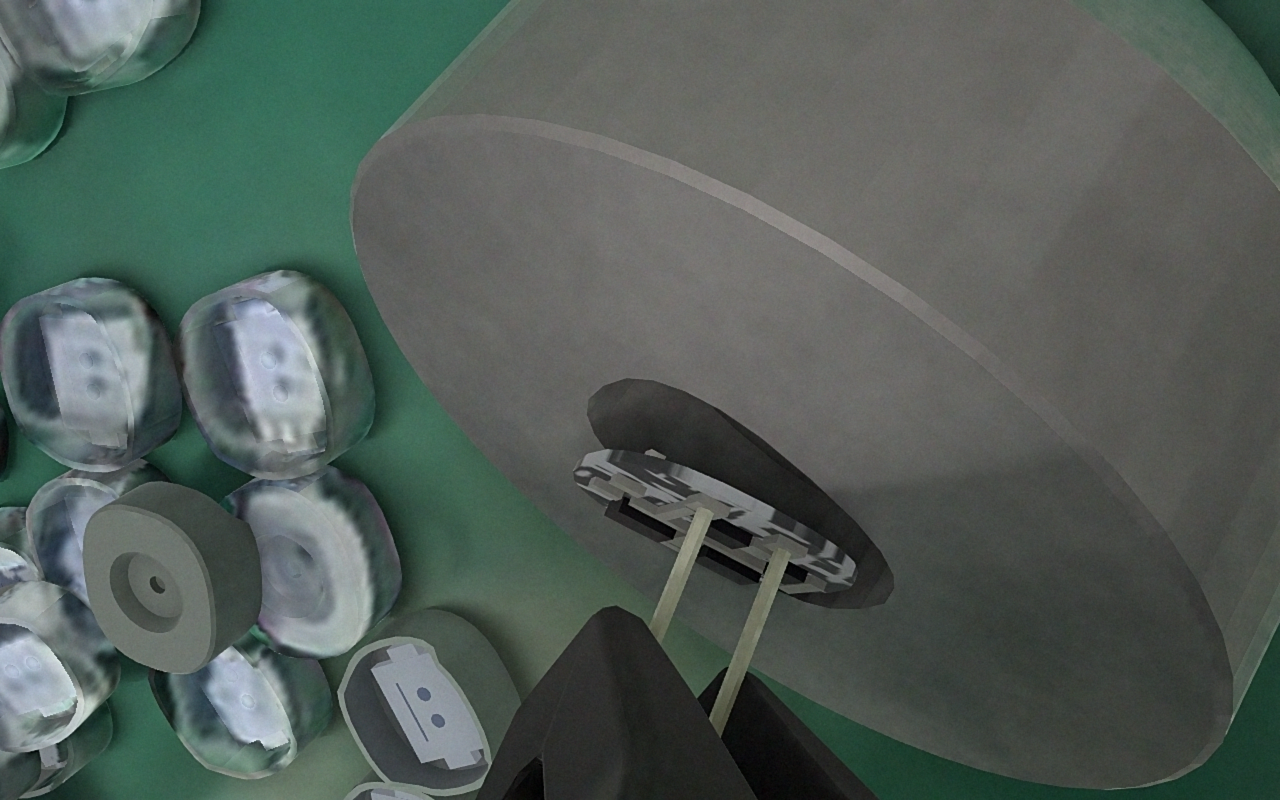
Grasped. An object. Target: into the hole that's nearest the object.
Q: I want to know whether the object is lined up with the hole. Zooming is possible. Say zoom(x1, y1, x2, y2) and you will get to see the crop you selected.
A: zoom(450, 200, 980, 730)
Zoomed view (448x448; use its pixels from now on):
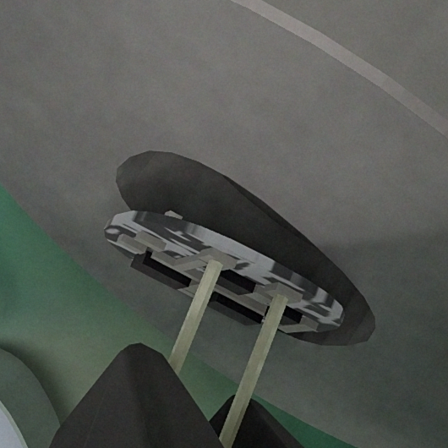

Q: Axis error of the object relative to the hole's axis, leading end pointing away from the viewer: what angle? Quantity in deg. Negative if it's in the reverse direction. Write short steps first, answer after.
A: If it were straight, the object would be seen about 69° from end-on
It's seen about 75° from end-on
Its tail end leans 75 - 69 = 6° away from the viewer, so its leading end points toward the viewer
Answer: -6

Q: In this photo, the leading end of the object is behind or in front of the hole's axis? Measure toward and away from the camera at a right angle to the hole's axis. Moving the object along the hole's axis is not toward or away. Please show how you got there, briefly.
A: Leading end at (228,258), hole at (240,253)
Gap along the axis ≈ 1.8 mm
Pushed straight in, it lands at (237,244)
Its miss has a component of 5.8 px toward the viewer
Scale that way ≈ 3.45 px/mm
Offset = 5.8 / 3.45 = 1.7 mm
Answer: in front

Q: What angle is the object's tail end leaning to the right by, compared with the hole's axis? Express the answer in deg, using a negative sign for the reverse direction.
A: +12
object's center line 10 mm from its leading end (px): (192,346)
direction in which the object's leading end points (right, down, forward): [0.38, -0.87, 0.31]
